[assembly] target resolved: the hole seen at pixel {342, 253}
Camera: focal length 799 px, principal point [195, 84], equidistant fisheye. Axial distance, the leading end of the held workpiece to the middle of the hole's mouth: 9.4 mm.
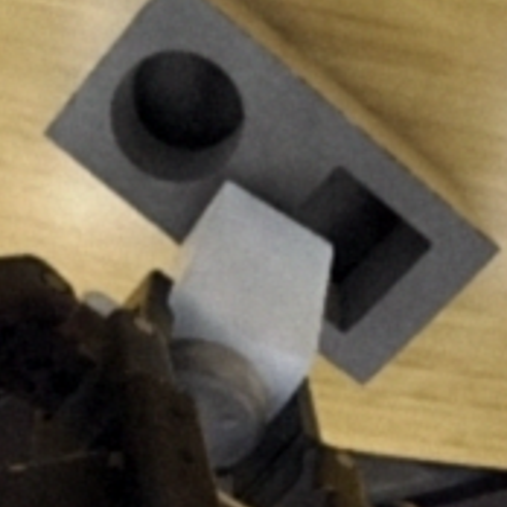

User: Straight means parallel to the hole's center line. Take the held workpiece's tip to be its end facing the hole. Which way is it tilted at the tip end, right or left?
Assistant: right
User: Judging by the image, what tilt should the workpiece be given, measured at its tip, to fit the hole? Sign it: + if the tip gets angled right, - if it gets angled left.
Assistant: -8°
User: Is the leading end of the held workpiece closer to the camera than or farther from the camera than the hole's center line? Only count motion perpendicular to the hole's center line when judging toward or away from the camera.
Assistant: closer
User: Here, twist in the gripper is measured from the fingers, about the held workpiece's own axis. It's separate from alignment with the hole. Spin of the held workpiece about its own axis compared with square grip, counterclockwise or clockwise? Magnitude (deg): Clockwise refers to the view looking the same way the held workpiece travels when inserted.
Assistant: counterclockwise, 7 degrees
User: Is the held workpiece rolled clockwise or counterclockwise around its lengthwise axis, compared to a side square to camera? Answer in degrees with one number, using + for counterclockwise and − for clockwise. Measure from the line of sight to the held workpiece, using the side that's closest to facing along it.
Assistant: -16
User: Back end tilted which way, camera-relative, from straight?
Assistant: Away from the camera.
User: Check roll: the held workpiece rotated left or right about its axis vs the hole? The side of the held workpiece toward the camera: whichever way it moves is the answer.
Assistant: left
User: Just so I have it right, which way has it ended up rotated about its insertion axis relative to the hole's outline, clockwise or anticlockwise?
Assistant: Anticlockwise
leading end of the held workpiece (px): [248, 256]
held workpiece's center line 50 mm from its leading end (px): [209, 371]
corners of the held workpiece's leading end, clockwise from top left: [227, 178], [334, 245], [266, 327], [166, 266]
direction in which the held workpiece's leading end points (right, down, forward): [0.23, -0.33, 0.92]
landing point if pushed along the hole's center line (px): [249, 244]
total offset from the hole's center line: 26.8 mm
